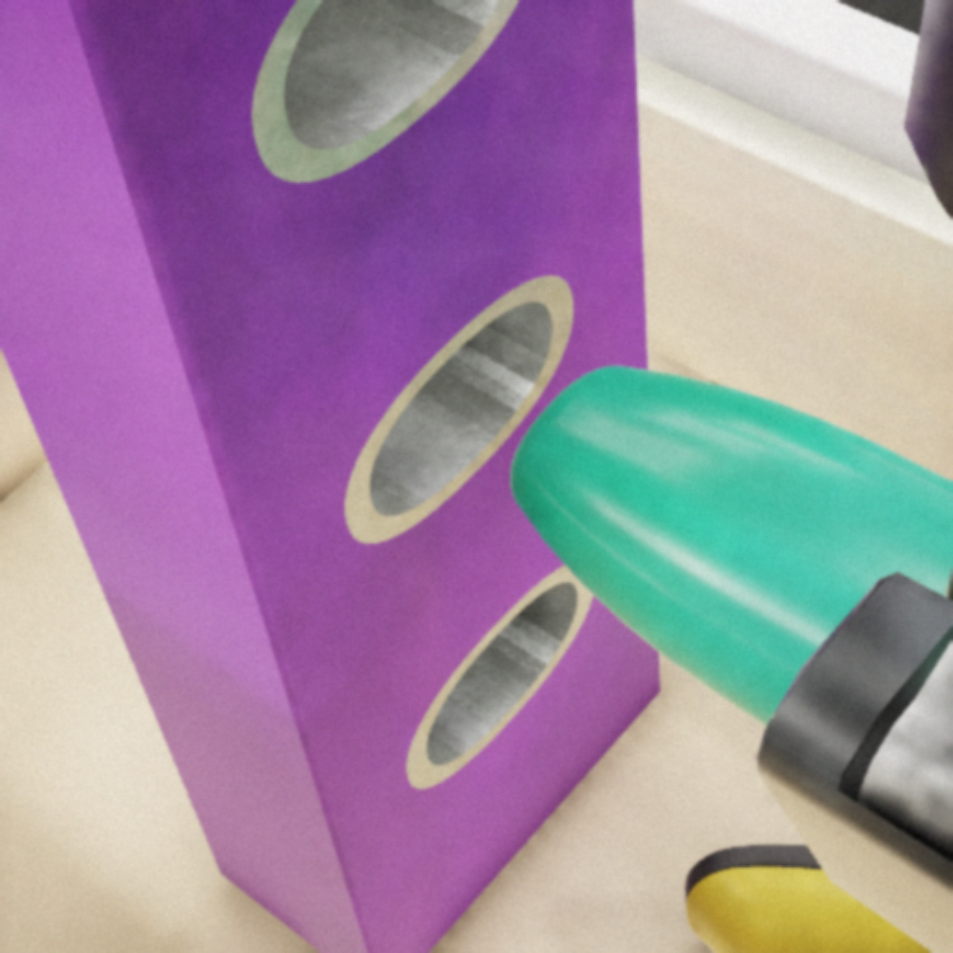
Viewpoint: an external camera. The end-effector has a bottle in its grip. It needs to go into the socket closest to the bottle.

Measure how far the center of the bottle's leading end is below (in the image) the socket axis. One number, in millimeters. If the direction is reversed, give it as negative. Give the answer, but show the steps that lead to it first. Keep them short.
Leading end at (550, 422), socket at (464, 408)
Gap along the axis ≈ 14.9 mm
Pushed straight in, it lands at (475, 379)
Its miss has a component of 31.0 px toward the top of the picture
Scale that way ≈ 6.42 px/mm
Offset = 31.0 / 6.42 = 4.8 mm
Final answer: -4.8
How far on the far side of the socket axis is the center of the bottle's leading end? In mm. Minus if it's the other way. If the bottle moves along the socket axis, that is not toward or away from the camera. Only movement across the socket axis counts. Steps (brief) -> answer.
Leading end at (550, 422), socket at (464, 408)
Gap along the axis ≈ 14.9 mm
Pushed straight in, it lands at (475, 379)
Its miss has a component of 4.6 px nearer to the camera
Scale that way ≈ 3.09 px/mm
Offset = 4.6 / 3.09 = 1.5 mm
Final answer: -1.5
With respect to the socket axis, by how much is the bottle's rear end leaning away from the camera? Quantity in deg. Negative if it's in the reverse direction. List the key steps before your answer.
Leading end at (550, 422)
30 mm back along its center line: (713, 518)
If it were straight, that would be at (710, 514)
The difference has a component of 4.4 px further from the camera
At about 2.47 px/mm, that's 4.4 / 2.47 = 1.8 mm
Its rear end leans asin(1.8 / 30) = 3° that way, so its leading end points nearer to the camera
Final answer: 3
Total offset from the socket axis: 5.0 mm
